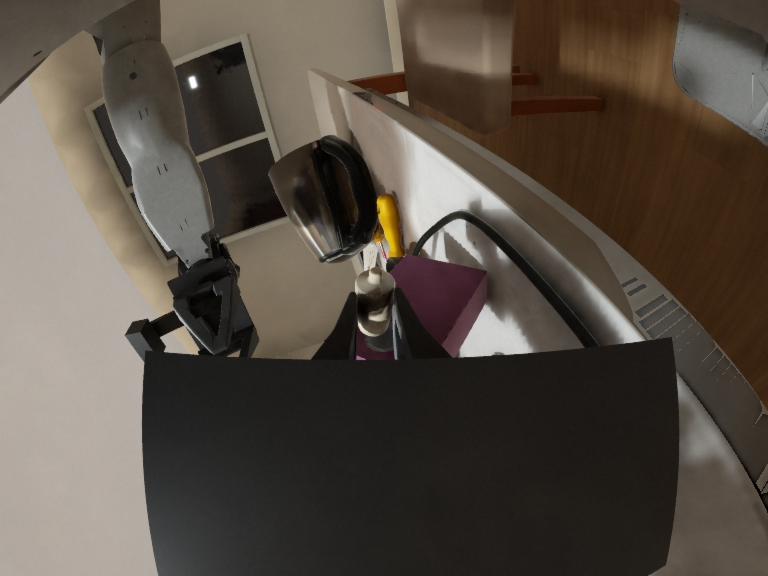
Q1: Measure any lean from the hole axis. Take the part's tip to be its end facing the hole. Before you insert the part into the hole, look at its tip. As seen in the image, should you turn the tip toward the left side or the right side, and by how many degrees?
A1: The right side, 11 degrees
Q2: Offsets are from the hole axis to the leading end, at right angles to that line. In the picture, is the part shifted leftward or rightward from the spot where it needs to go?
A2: It's shifted leftward.
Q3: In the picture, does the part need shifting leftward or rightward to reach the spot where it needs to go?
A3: It needs shifting rightward.
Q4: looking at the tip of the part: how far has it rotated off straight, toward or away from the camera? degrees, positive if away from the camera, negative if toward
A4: +10°
